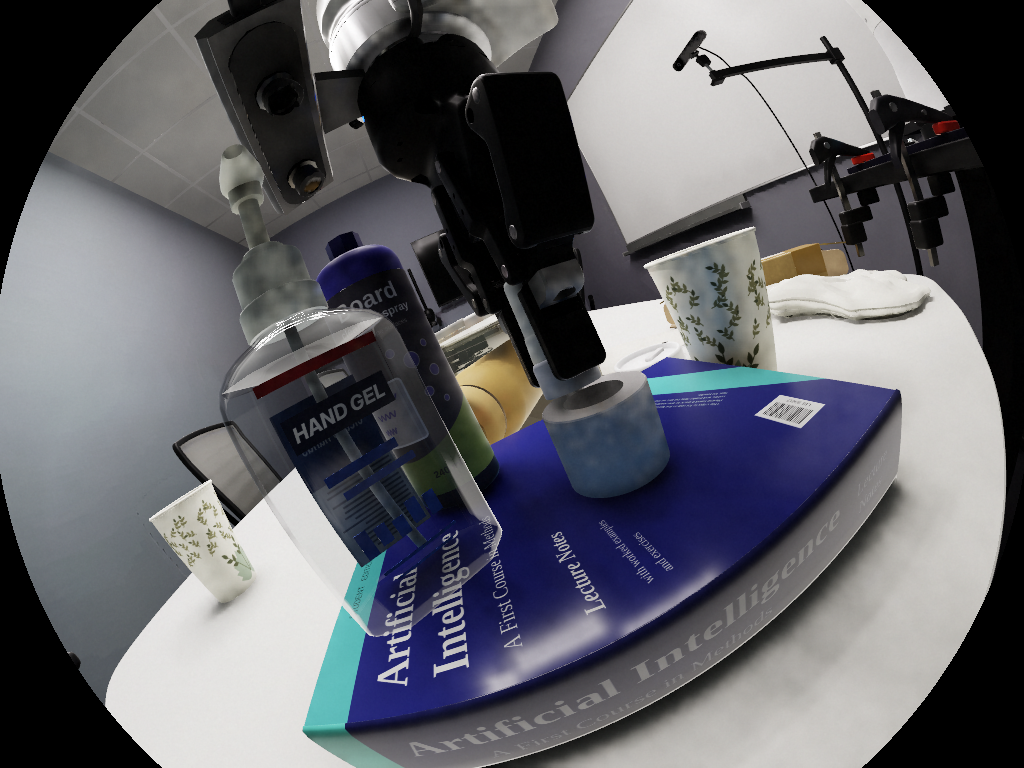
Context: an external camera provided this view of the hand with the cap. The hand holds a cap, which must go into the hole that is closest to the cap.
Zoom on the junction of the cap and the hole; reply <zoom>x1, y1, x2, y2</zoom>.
<zoom>500, 320, 640, 460</zoom>
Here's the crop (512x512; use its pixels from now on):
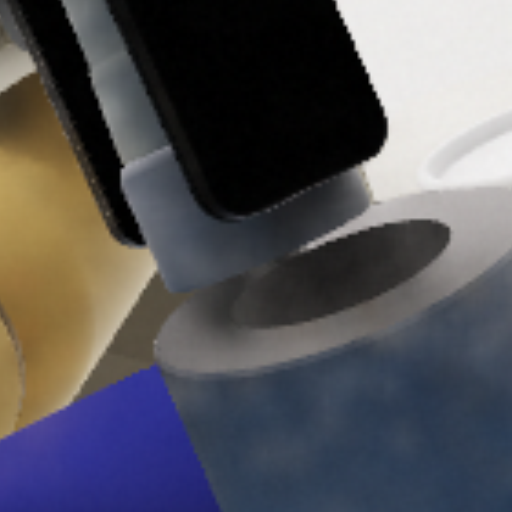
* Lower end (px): (271, 249)
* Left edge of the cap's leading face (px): (169, 293)
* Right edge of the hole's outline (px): (448, 226)
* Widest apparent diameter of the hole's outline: 234 px
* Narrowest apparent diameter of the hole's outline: 70 px
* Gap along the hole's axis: 4.4 mm
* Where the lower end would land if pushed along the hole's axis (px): (285, 283)

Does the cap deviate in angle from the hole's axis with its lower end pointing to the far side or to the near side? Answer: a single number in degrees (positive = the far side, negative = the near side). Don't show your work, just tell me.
-10

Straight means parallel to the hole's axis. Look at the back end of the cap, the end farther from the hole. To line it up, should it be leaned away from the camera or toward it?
Toward it

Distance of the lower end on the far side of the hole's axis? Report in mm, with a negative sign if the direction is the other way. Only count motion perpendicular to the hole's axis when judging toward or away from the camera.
3.6

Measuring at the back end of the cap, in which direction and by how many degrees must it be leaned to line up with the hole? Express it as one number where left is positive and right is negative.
-2°

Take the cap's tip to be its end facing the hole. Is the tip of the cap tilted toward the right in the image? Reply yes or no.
yes
